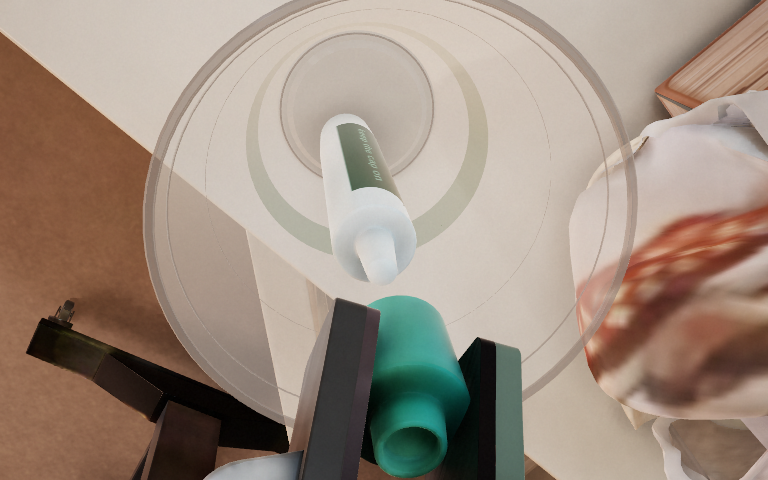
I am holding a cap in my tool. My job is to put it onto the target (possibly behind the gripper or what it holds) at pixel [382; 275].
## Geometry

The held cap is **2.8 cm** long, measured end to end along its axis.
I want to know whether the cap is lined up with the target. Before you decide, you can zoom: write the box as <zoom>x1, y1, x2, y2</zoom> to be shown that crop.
<zoom>240, 220, 480, 460</zoom>
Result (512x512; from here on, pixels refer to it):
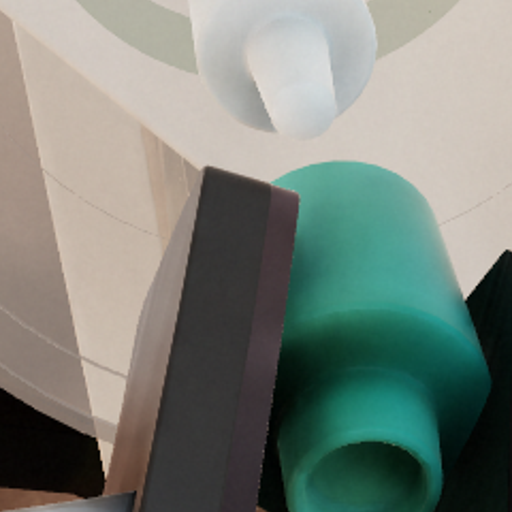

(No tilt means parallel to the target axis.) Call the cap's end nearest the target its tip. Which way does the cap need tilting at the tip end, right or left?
Left

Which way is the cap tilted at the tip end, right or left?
Right
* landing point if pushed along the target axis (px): (306, 155)

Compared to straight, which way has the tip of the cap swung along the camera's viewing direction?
Toward the camera

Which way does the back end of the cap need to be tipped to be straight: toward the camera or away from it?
The back end needs to be tipped toward the camera.
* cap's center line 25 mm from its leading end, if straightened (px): (373, 445)

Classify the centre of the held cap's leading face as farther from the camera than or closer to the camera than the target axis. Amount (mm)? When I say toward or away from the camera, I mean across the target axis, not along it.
farther, 3.7 mm

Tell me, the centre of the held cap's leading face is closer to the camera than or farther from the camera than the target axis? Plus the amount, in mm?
farther, 3.7 mm

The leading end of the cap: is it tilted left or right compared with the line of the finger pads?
left
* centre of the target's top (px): (304, 118)
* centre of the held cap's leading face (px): (329, 254)
